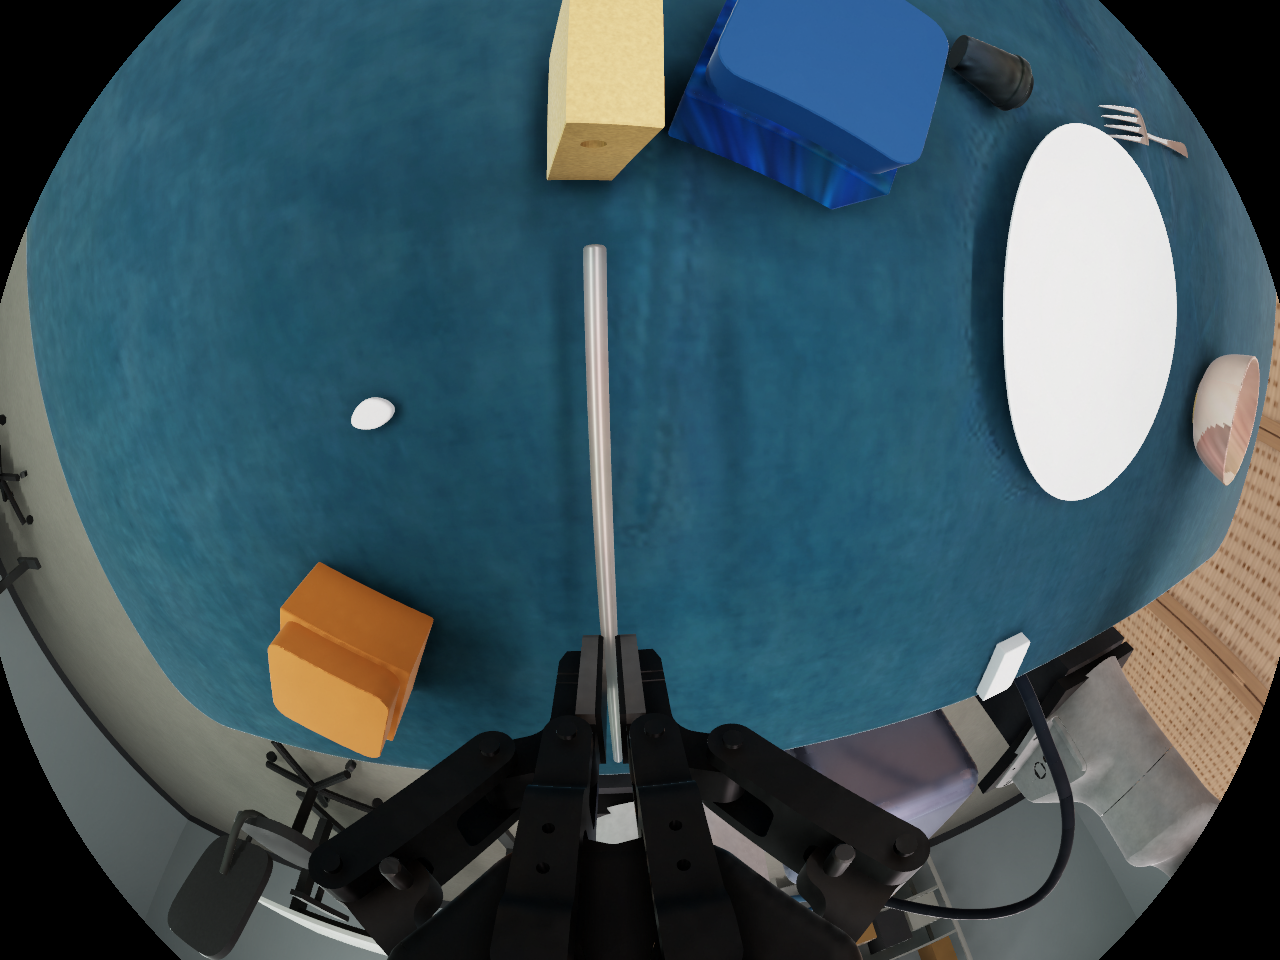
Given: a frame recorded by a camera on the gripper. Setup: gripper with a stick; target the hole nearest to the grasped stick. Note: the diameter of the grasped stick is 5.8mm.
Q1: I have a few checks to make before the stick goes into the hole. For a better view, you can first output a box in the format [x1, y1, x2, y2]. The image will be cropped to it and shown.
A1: [450, 120, 720, 390]
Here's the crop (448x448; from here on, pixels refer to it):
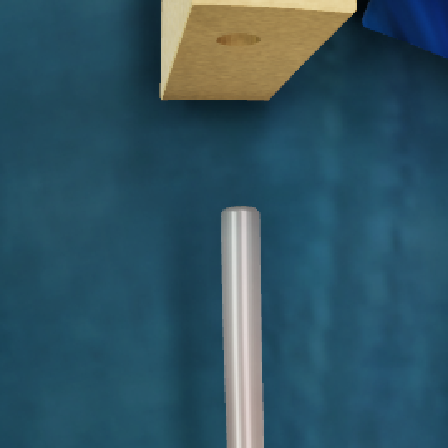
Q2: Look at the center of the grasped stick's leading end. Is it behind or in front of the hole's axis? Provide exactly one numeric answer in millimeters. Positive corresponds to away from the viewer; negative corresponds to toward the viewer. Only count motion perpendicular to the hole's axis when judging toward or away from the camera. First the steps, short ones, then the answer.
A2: Leading end at [240, 208], hole at [238, 40]
Gap along the axis ≈ 27.5 mm
Pushed straight in, it lands at [239, 43]
Its miss has a component of 3.2 px away from the viewer
Scale that way ≈ 1.89 px/mm
Offset = 3.2 / 1.89 = 1.7 mm
=> 1.7
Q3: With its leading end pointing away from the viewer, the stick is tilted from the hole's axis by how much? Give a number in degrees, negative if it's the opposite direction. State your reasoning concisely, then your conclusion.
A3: If it were straight, the stick would be seen about 84° from end-on
It's seen about 78° from end-on
Its rear end leans 84 - 78 = 6° toward the viewer, so its leading end points away from the viewer
=> 6
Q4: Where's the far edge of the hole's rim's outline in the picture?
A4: [238, 46]
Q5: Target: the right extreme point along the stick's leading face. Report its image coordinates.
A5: [259, 208]
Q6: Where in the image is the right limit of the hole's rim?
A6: [260, 39]
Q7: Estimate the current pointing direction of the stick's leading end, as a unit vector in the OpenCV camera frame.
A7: [-0.02, -0.95, -0.30]
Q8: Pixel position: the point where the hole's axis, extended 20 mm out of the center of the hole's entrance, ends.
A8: [238, 160]
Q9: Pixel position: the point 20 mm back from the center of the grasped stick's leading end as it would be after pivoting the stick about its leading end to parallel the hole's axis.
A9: [242, 335]
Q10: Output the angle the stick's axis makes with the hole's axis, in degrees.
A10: 7
